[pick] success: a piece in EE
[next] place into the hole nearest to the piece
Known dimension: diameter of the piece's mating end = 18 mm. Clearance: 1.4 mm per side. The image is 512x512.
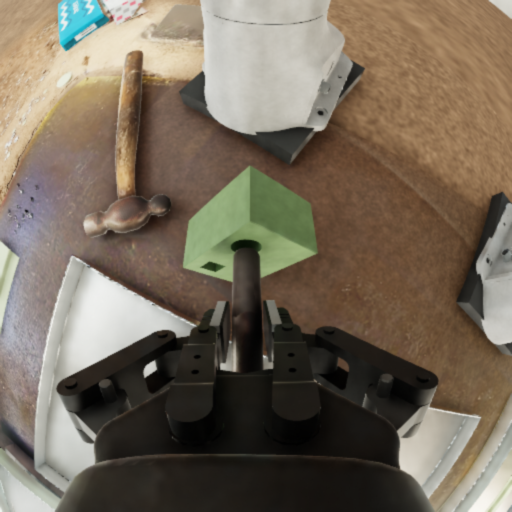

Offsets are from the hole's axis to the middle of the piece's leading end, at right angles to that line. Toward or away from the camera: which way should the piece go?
Toward the camera
